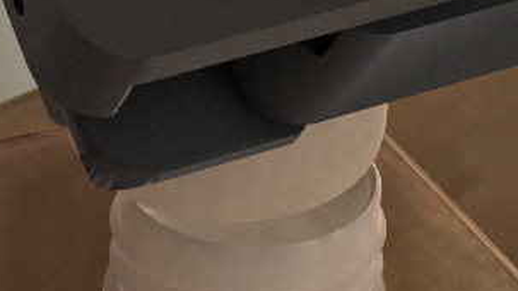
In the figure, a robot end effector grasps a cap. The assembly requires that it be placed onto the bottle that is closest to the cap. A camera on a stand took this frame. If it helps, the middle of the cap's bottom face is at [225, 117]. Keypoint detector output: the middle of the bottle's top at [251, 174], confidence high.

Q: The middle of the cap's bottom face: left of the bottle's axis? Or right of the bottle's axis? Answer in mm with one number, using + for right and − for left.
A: -4

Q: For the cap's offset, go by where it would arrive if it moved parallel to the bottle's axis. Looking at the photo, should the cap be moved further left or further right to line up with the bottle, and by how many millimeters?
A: Further right, 4 mm

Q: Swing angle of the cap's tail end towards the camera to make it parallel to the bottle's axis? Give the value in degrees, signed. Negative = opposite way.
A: -7

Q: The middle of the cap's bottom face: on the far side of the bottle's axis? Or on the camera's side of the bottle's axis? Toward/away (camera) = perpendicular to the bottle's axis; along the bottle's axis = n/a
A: Camera's side

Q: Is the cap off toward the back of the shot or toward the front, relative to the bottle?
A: Toward the front

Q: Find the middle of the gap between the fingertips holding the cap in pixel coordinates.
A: [201, 31]

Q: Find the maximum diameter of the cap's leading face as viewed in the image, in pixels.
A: 319 px

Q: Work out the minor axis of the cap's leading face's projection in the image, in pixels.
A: 200 px

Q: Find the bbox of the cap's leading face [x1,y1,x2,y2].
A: [65, 22, 383, 223]

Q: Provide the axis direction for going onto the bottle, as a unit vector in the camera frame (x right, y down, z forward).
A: [-0.08, 0.79, 0.61]

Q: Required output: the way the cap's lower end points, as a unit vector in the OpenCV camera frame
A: [-0.08, 0.71, 0.70]

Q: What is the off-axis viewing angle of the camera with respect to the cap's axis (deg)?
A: 51°

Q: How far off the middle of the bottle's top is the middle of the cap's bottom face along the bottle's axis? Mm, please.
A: 9 mm

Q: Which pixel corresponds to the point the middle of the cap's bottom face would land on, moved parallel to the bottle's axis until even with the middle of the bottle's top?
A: [223, 176]
